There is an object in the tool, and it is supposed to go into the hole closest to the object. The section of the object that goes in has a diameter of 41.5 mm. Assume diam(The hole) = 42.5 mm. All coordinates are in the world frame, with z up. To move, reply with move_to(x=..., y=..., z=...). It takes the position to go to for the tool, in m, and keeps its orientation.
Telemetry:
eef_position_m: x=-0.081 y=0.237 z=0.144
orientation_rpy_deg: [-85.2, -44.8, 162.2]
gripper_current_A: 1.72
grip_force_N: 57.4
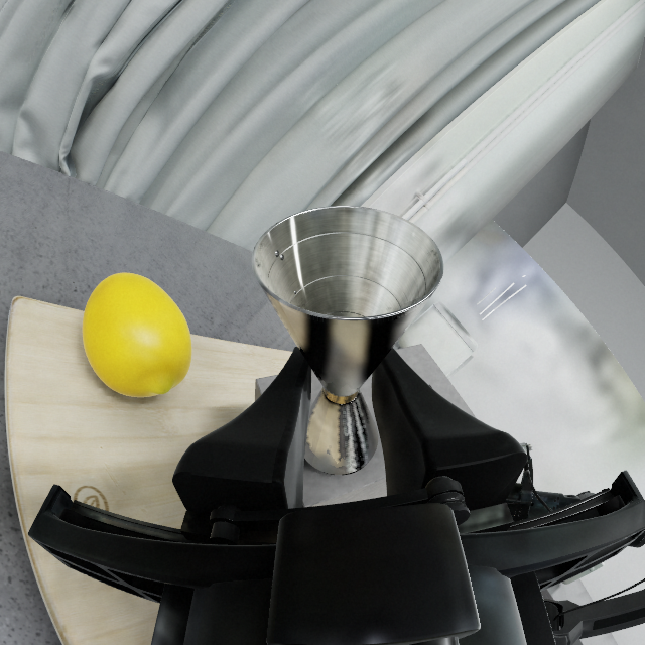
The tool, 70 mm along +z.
move_to(x=-0.081, y=0.237, z=0.214)
